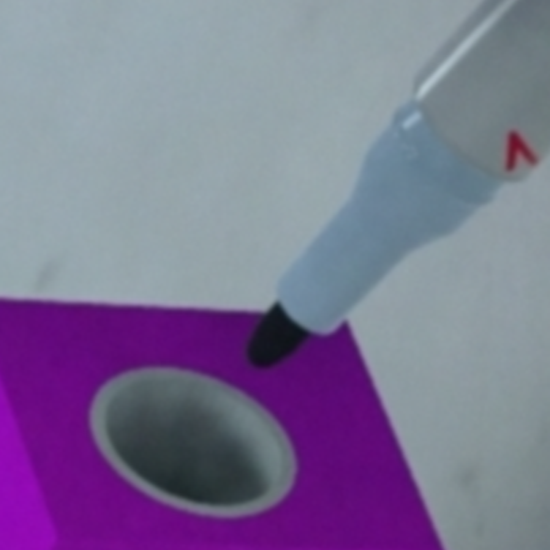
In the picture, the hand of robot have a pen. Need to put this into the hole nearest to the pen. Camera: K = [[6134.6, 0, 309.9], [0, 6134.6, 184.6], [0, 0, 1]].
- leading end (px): (251, 363)
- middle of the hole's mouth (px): (193, 441)
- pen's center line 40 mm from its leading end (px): (538, 54)
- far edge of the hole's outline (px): (215, 388)
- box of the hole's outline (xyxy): [104, 378, 281, 505]
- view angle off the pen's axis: 61°
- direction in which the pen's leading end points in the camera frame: [-0.60, 0.65, 0.47]
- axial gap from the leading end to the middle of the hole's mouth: 9.2 mm
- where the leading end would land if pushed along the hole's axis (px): (218, 441)
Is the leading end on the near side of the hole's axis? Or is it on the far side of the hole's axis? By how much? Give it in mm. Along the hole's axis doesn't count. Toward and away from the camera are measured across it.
far side, 1.4 mm
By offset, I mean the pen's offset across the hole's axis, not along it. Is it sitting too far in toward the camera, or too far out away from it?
Too far out away from it
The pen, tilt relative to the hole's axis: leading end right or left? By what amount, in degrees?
left, 17°
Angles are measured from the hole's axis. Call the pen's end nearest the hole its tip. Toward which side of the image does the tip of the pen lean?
Left
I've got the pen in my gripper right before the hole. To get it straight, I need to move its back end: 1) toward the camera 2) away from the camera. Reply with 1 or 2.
1
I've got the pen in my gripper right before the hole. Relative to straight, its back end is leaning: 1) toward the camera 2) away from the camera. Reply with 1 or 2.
2
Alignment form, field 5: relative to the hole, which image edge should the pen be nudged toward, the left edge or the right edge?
Left edge
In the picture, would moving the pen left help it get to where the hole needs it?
Yes
